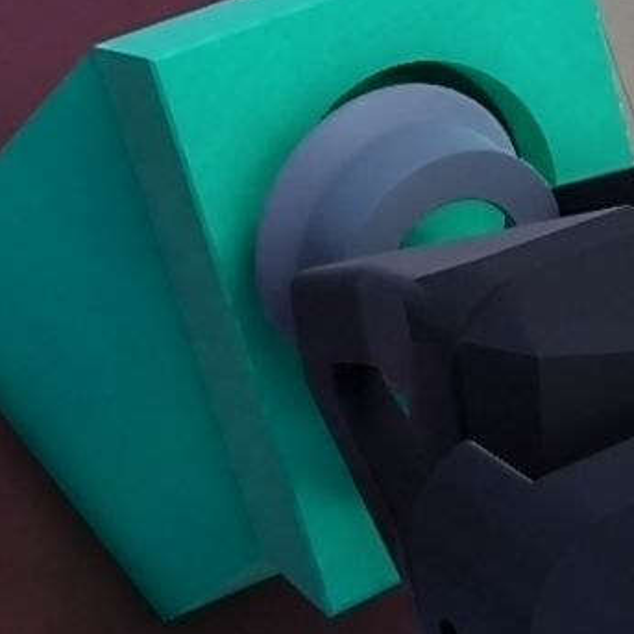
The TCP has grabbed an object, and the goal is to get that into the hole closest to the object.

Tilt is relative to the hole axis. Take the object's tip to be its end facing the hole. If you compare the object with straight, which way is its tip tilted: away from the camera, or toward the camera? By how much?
Toward the camera, 10 degrees
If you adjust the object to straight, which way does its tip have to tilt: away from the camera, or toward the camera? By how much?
Away from the camera, 10 degrees
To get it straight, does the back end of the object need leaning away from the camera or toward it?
Toward the camera
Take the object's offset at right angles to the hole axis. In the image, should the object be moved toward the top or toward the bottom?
Top
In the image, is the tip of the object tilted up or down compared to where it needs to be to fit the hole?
up
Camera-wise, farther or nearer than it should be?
Nearer
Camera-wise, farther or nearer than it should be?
Nearer
